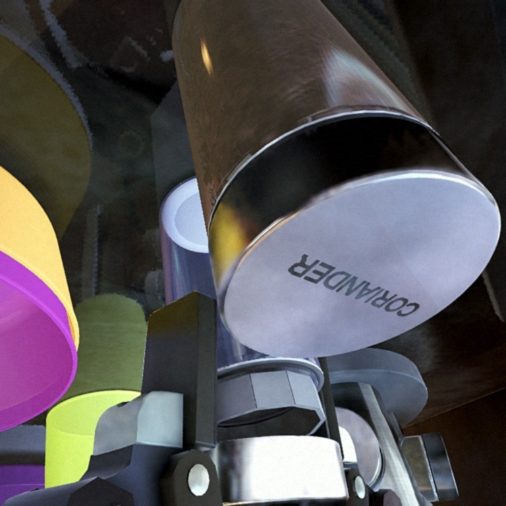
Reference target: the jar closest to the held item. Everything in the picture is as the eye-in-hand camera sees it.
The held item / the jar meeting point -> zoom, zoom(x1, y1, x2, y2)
zoom(100, 216, 390, 506)
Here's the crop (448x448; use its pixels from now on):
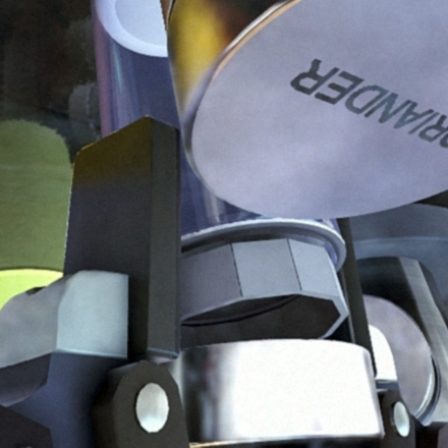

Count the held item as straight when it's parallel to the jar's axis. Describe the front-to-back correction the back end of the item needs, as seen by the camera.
Leaning toward the camera

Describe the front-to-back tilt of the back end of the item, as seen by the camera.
Leaning away from the camera

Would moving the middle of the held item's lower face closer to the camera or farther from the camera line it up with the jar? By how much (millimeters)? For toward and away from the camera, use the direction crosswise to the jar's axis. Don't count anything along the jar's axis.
0.4 mm closer
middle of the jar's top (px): (245, 337)
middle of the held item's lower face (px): (241, 368)
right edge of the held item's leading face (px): (368, 356)
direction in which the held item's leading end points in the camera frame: [-0.08, -0.82, 0.57]
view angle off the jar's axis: 72.7°
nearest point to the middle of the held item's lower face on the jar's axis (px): (250, 365)
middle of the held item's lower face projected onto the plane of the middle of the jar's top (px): (236, 340)
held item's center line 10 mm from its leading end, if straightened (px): (254, 433)
